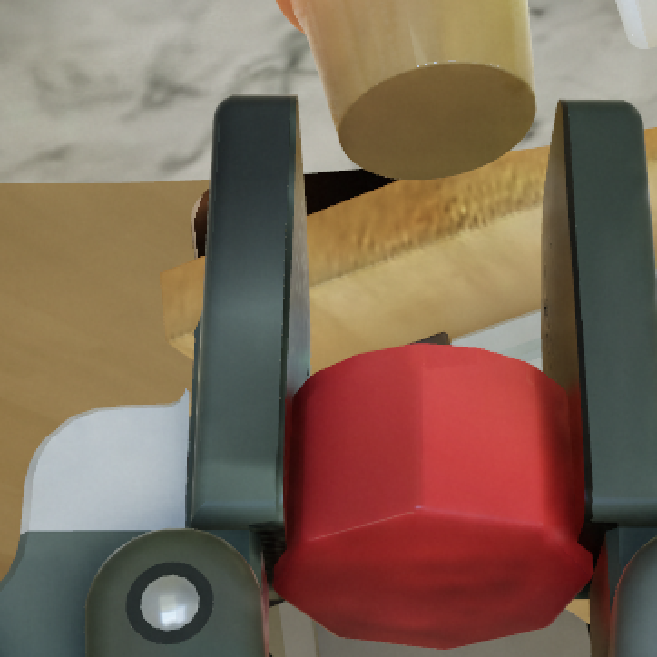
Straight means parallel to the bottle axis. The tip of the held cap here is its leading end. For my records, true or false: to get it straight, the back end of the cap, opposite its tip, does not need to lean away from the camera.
False
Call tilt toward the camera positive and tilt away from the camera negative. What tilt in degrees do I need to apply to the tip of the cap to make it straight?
+8°
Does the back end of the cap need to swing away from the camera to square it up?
Yes
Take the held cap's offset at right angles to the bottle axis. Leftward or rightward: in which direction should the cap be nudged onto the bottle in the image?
Rightward
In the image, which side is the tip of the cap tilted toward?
Right
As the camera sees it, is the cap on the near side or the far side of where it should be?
the near side
